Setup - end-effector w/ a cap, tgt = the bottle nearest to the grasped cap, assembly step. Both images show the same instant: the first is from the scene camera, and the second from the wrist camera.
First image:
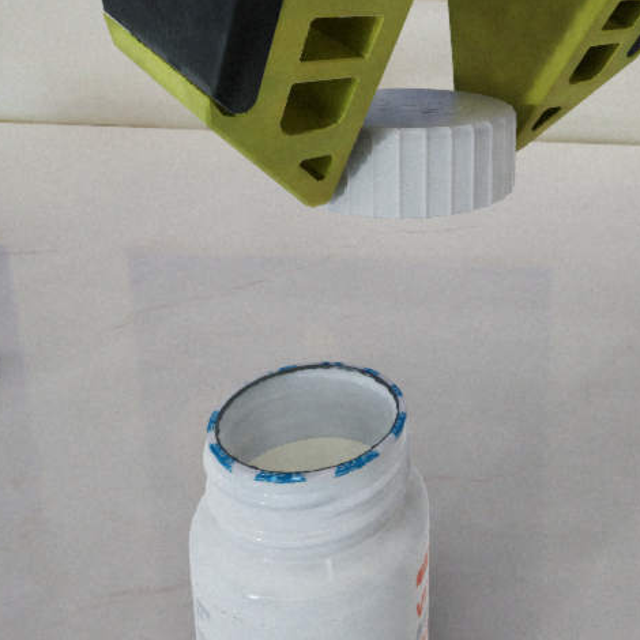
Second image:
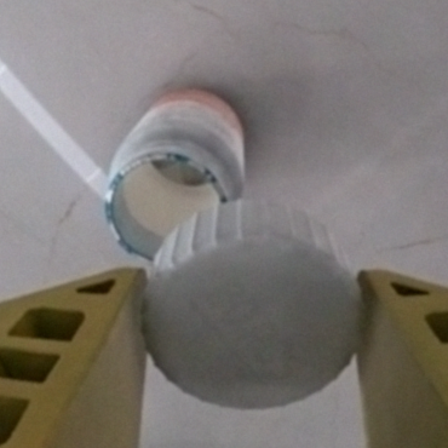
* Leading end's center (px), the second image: [251, 291]
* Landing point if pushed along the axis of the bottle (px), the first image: [406, 364]
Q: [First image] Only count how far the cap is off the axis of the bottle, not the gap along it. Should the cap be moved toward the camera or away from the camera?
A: toward the camera
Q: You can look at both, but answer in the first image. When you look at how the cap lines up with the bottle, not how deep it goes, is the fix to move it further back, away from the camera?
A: No
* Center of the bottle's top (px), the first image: [309, 411]
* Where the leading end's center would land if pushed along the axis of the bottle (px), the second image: [248, 213]
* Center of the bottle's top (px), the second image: [166, 214]
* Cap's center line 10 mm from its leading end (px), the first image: [405, 132]
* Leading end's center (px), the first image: [405, 182]
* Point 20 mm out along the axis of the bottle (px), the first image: [305, 311]
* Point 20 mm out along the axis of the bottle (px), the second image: [155, 248]
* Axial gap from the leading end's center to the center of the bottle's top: 38.8 mm
